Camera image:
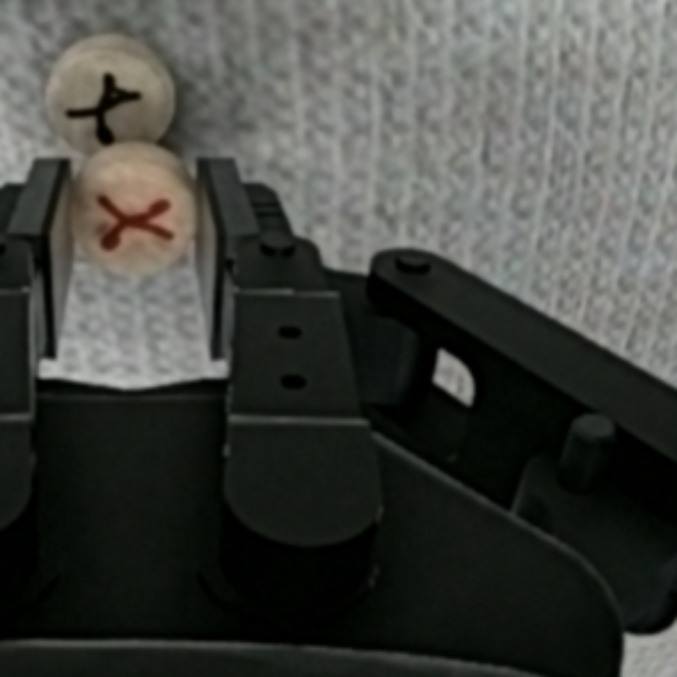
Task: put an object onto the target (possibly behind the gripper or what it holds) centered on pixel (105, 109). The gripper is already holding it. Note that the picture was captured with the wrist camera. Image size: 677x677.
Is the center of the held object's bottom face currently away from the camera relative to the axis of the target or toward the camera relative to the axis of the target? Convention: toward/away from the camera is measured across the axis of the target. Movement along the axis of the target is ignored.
away
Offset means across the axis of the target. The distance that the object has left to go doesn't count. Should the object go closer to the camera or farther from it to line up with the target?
Closer
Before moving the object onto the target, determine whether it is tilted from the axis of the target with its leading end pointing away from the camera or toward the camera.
away
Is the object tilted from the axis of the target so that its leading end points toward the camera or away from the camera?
away
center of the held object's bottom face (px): [134, 195]
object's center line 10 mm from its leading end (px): [133, 219]
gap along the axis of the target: 4.7 mm
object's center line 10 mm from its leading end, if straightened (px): [127, 223]
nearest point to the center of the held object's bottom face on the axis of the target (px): [102, 120]
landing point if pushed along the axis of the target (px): [136, 183]
